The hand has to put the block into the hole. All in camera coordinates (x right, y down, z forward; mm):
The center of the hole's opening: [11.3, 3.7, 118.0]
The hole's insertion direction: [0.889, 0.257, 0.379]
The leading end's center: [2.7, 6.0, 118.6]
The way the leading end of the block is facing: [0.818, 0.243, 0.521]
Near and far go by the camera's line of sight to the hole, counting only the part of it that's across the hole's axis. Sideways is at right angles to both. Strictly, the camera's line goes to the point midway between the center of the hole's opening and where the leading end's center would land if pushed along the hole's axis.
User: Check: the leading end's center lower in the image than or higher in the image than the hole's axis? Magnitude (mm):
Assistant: lower, 4.5 mm
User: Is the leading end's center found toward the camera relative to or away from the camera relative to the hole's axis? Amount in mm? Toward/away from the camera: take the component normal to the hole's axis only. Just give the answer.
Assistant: away, 3.6 mm
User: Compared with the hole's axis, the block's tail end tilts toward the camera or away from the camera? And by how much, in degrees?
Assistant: toward, 9.1 degrees
